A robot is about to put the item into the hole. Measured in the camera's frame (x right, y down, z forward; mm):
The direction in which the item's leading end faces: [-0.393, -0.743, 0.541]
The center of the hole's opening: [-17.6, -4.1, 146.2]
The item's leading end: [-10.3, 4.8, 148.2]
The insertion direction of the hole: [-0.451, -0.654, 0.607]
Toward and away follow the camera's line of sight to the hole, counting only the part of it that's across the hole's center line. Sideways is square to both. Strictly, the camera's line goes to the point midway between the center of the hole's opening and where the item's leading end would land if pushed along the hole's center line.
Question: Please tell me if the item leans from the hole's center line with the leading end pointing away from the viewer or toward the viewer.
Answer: toward
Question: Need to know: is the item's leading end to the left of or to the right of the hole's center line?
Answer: right
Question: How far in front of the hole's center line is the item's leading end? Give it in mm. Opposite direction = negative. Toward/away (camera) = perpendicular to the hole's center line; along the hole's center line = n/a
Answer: -8.4
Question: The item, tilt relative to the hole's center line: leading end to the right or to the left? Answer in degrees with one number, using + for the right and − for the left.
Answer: 5.1
